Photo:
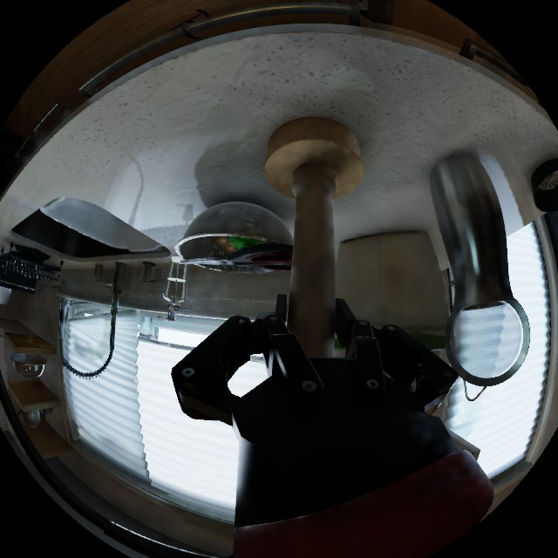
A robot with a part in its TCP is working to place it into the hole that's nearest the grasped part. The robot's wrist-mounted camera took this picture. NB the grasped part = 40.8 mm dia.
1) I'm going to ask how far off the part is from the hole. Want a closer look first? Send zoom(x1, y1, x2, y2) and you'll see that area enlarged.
zoom(200, 110, 410, 320)
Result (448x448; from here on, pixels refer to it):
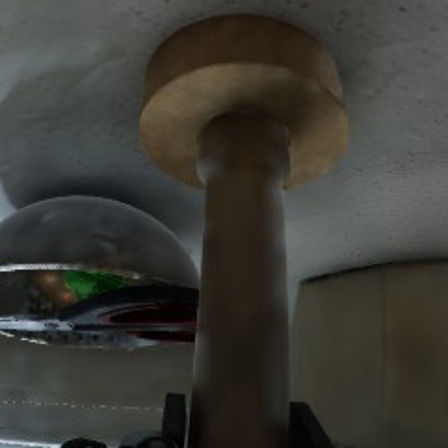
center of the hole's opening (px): (244, 140)
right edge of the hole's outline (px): (290, 140)
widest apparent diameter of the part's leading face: 88 px
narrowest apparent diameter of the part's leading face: 54 px
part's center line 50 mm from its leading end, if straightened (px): (246, 235)
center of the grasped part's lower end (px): (243, 139)
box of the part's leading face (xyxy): [199, 111, 287, 164]
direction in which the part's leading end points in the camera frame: [0.07, -0.97, 0.22]
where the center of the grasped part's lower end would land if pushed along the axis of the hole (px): (243, 136)
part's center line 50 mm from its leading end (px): (244, 234)
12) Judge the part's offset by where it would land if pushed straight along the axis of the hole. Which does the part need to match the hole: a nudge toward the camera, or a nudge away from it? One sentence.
It needs a nudge away from the camera.
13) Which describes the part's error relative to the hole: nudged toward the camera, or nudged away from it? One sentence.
It's nudged toward the camera.
